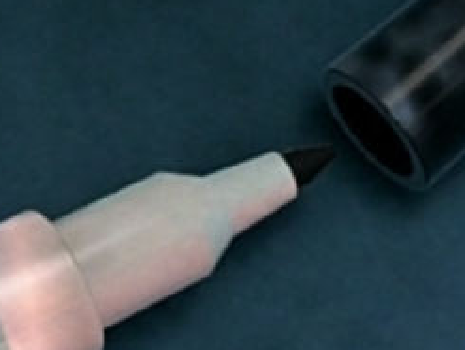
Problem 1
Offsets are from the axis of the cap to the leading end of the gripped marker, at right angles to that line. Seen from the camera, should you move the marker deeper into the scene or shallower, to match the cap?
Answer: Deeper
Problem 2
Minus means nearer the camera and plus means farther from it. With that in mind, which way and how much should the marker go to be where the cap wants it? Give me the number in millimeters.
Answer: +2.0 mm
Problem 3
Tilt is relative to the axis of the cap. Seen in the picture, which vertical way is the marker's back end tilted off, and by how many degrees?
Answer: Up, 14°
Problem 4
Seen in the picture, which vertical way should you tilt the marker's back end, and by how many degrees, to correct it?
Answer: Down, 14°
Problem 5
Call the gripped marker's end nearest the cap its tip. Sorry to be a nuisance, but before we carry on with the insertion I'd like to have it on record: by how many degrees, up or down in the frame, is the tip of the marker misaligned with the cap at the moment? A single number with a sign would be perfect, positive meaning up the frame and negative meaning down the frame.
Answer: -14°
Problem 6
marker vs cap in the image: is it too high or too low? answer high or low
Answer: high
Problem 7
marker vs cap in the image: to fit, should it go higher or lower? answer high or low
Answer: low
